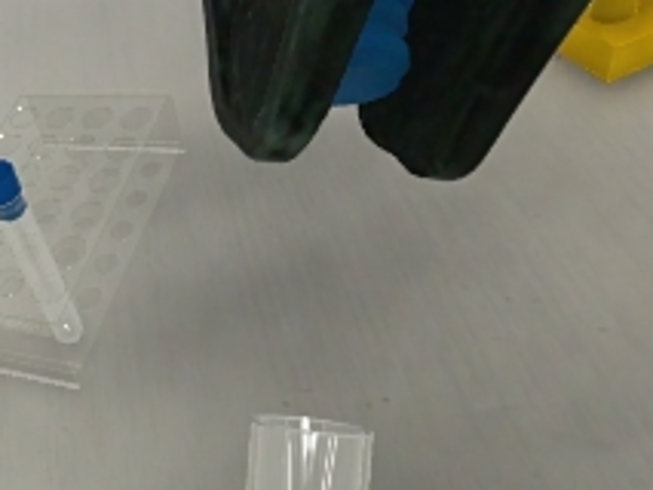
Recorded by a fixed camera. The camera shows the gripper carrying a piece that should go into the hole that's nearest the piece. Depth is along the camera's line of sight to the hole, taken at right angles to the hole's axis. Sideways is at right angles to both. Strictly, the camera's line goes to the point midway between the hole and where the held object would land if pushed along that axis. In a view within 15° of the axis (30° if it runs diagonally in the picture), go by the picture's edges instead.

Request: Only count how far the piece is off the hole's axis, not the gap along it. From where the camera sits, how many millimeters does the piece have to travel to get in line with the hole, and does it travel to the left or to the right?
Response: 1.3 mm, to the left

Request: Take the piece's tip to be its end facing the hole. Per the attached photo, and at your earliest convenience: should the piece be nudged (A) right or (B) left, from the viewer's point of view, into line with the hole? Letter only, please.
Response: B

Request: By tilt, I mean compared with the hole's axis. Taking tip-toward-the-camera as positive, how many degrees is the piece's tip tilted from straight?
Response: 8 degrees

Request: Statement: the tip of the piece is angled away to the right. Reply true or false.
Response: true
